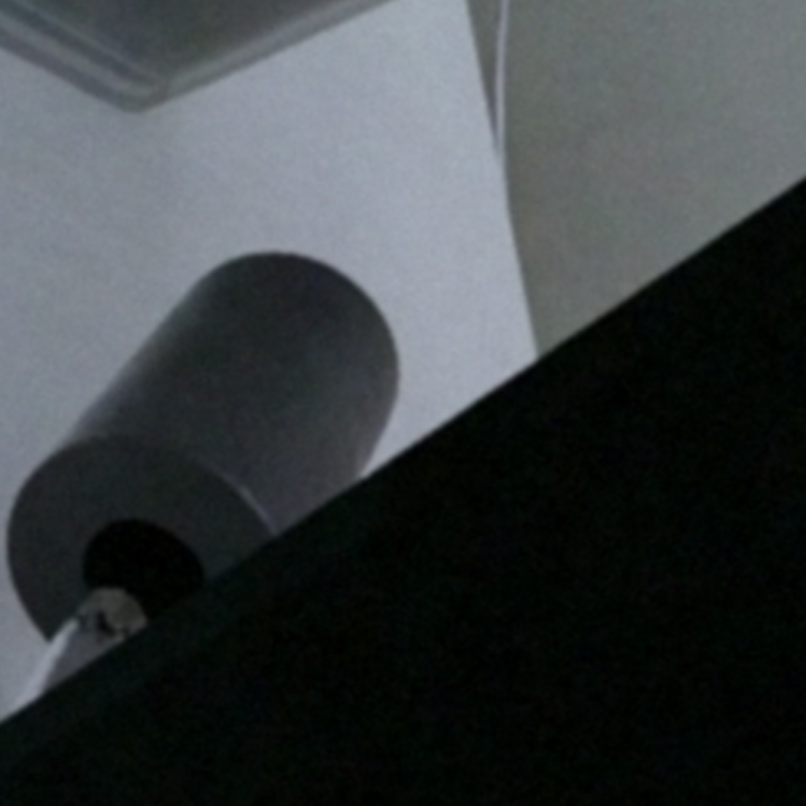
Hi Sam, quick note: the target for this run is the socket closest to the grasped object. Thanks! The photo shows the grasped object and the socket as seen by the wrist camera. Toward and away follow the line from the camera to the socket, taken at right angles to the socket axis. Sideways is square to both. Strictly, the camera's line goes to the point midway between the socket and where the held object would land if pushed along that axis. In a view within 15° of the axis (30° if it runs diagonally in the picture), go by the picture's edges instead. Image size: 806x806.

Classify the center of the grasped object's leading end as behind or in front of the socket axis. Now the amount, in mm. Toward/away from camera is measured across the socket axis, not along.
In front, 0.1 mm
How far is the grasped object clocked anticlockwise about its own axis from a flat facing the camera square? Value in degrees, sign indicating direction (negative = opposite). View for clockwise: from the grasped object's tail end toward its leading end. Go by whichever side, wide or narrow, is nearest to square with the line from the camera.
-4
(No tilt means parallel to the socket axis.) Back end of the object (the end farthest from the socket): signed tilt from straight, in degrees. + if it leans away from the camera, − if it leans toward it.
-7°
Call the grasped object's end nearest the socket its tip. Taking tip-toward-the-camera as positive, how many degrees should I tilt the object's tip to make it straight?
7 degrees
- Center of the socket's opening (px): [143, 578]
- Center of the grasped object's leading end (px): [121, 601]
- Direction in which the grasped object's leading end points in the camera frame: [0.24, -0.50, 0.83]
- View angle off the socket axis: 37°
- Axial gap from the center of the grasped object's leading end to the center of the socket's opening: 4.3 mm
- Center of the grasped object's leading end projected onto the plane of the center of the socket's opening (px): [139, 574]
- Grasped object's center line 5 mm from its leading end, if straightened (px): [98, 635]
